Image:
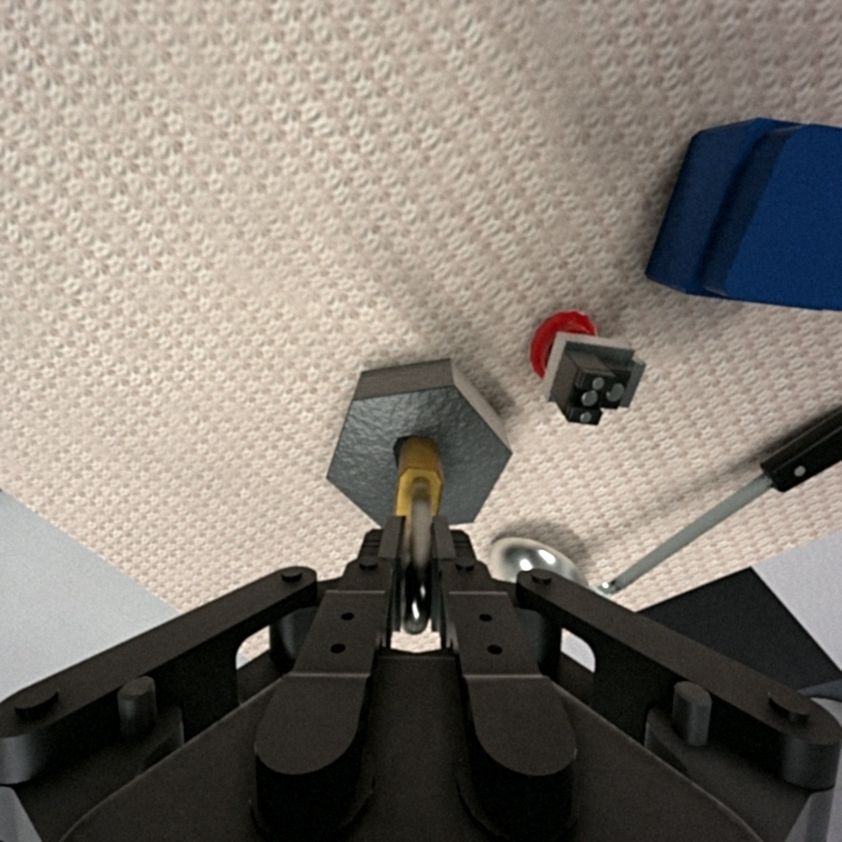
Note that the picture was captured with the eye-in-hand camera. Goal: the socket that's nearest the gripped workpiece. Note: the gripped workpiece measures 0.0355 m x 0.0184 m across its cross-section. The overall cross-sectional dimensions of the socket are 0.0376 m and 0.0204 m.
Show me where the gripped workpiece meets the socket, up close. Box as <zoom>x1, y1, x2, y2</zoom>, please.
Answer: <zoom>250, 290, 650, 690</zoom>
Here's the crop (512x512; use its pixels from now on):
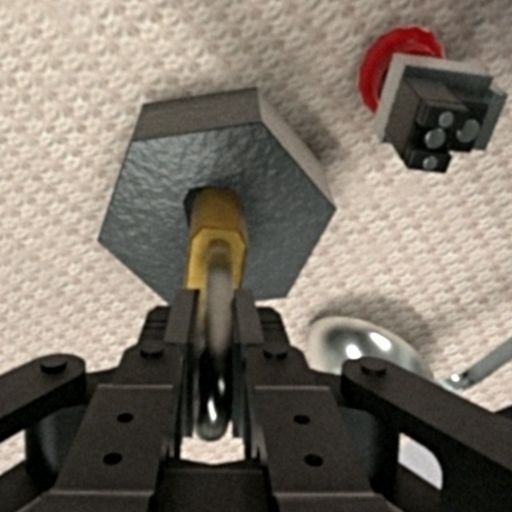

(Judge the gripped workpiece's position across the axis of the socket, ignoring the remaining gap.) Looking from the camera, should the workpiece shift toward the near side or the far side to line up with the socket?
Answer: Far side

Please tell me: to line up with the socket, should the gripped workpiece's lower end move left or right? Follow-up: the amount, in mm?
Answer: left, 0.1 mm

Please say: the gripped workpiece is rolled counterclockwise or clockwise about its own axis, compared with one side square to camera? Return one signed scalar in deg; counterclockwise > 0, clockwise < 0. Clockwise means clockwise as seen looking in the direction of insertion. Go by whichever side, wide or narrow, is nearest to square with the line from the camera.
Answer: -7

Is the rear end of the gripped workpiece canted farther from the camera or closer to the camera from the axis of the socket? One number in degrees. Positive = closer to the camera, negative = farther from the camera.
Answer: 8

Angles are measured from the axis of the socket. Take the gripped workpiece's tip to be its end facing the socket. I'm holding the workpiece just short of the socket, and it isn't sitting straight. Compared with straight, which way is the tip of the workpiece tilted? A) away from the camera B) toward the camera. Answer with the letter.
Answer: A

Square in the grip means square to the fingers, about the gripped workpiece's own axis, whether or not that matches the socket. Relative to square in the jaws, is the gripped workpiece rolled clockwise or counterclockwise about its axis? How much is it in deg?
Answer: clockwise, 7°

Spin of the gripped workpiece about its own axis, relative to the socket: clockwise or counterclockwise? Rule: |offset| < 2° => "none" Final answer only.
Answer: clockwise

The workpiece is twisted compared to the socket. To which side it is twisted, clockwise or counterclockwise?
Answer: Clockwise

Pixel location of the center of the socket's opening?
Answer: (214, 226)

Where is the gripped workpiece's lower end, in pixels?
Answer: (214, 232)

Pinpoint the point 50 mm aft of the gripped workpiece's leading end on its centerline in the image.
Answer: (214, 311)

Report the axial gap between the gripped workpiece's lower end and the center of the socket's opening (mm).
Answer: 8.1 mm

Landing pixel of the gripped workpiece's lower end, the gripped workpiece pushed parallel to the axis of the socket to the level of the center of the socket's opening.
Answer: (214, 219)

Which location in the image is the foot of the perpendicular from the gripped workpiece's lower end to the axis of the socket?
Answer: (214, 238)
